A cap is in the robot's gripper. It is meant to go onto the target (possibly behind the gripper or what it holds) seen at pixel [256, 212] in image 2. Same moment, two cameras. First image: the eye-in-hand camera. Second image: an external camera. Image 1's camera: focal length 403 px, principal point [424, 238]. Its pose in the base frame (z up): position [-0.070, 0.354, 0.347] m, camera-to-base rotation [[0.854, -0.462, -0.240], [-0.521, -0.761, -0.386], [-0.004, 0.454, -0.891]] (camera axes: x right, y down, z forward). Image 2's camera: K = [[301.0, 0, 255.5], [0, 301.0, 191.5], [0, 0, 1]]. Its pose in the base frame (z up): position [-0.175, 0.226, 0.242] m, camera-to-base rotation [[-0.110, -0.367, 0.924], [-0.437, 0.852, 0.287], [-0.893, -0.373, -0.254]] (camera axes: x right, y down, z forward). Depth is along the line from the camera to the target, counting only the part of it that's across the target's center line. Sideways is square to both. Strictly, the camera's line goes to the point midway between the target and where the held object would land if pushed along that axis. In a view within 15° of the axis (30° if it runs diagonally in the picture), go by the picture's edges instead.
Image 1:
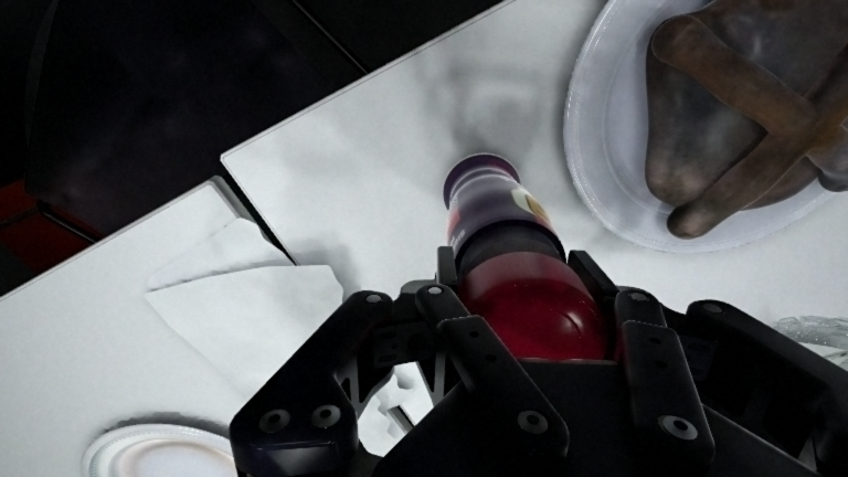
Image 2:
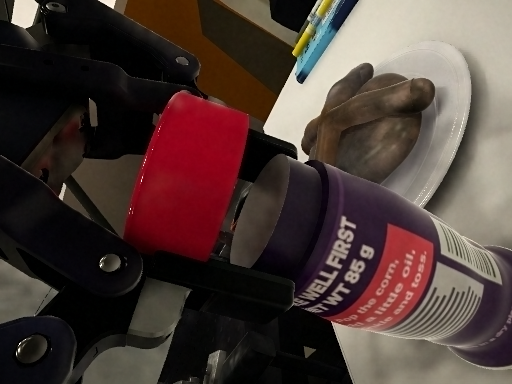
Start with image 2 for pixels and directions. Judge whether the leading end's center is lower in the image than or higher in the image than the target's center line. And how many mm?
higher, 1.1 mm

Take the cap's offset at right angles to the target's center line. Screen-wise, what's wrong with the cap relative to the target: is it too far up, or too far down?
It's too far up on the screen.

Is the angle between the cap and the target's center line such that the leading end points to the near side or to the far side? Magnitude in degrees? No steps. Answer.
near side, 3°

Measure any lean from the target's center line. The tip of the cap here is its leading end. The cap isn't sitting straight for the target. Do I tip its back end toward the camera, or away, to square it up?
Toward

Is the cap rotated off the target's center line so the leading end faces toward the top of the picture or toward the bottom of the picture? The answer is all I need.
up

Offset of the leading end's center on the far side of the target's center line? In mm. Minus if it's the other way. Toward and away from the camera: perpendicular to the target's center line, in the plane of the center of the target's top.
-3.1

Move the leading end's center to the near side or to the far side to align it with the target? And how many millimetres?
far side, 3.1 mm
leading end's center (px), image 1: [518, 313]
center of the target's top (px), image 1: [514, 285]
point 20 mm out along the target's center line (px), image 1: [525, 317]
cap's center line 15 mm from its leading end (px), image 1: [526, 338]
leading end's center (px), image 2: [220, 194]
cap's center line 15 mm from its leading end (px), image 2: [172, 179]
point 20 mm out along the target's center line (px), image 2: [199, 189]
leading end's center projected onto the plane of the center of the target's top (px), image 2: [260, 210]
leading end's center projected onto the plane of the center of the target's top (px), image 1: [511, 292]
